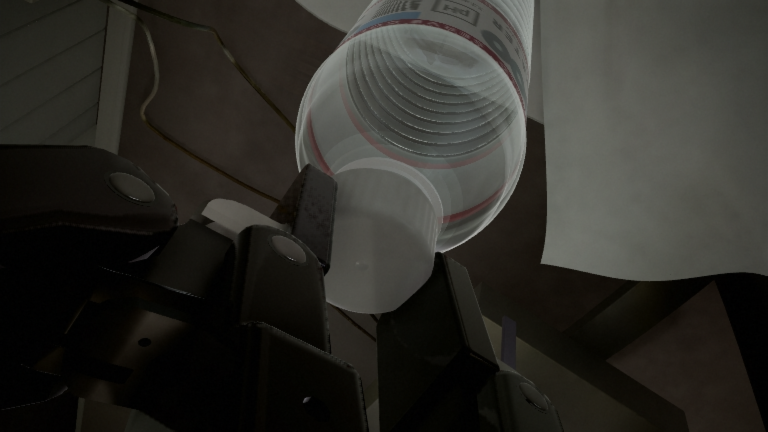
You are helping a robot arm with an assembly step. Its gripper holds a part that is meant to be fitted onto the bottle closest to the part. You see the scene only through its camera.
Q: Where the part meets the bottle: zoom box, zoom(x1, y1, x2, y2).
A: zoom(230, 10, 510, 290)
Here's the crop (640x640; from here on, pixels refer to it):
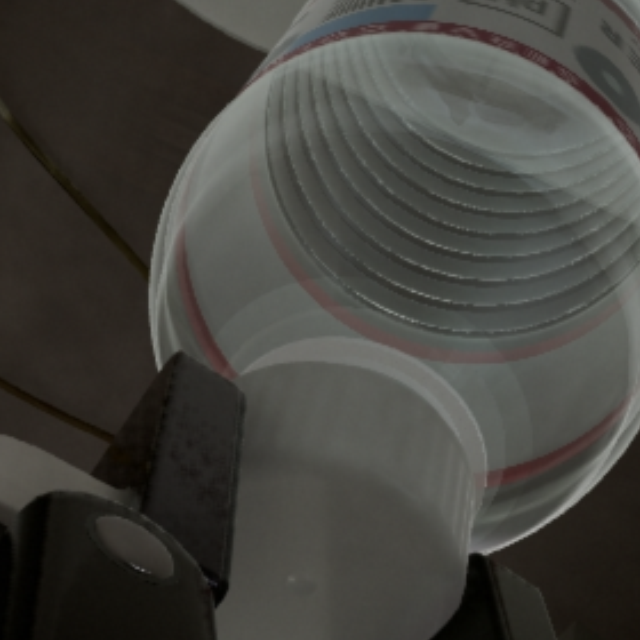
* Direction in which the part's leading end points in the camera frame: [0.12, -0.58, 0.80]
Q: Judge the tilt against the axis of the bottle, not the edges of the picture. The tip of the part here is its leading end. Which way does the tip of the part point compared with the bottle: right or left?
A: Left
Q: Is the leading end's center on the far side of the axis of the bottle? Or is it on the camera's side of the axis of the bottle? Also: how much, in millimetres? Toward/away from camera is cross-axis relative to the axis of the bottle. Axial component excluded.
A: Camera's side, 8.4 mm
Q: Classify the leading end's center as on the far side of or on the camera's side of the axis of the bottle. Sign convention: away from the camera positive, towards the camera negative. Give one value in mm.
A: -8.4
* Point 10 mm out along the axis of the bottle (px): (325, 521)
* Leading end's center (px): (322, 491)
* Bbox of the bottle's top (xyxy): [213, 342, 485, 576]
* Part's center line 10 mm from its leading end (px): (306, 562)
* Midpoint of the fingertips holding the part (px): (290, 561)
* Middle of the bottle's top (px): (347, 465)
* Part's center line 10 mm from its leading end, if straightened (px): (296, 558)
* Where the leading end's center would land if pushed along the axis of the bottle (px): (360, 397)
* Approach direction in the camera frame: [0.21, -0.55, 0.81]
